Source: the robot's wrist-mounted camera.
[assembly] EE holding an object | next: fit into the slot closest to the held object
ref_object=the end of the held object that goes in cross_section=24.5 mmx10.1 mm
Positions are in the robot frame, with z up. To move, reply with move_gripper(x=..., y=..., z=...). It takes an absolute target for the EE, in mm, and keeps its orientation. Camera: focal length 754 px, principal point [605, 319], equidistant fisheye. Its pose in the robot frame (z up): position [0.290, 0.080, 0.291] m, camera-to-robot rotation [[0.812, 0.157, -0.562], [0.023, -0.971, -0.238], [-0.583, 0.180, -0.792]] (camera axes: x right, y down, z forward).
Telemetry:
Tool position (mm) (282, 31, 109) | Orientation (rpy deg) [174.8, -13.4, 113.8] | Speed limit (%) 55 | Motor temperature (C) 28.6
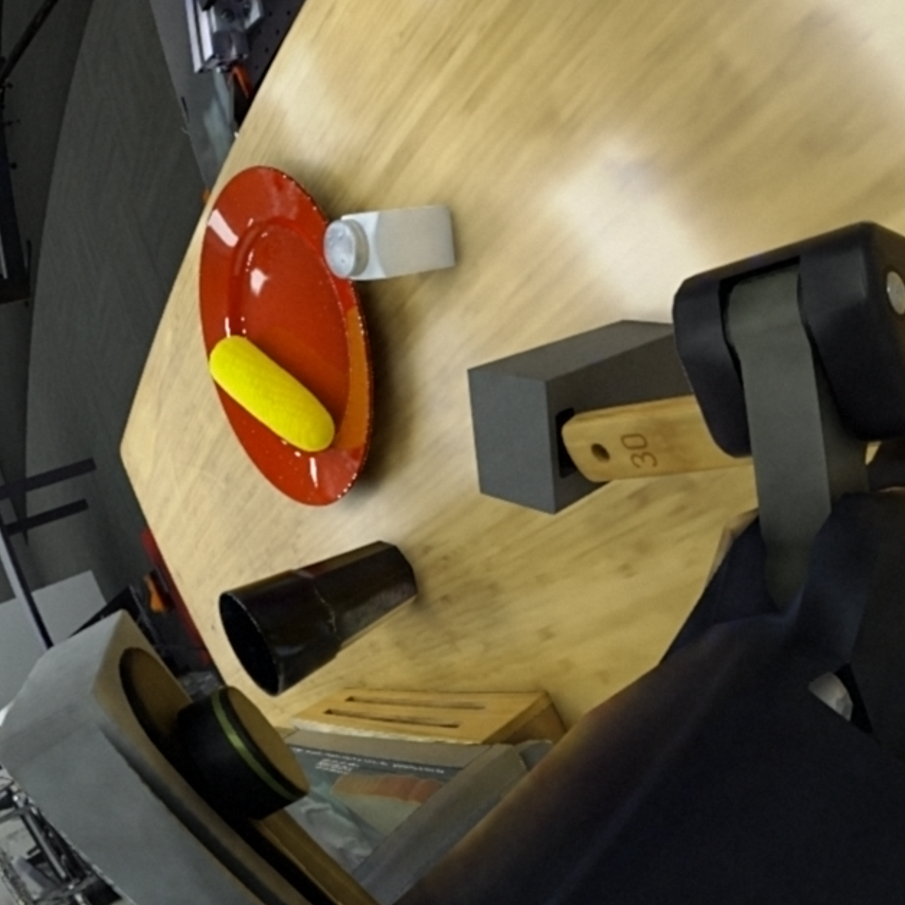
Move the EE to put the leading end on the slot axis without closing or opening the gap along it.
move_gripper(x=282, y=33, z=109)
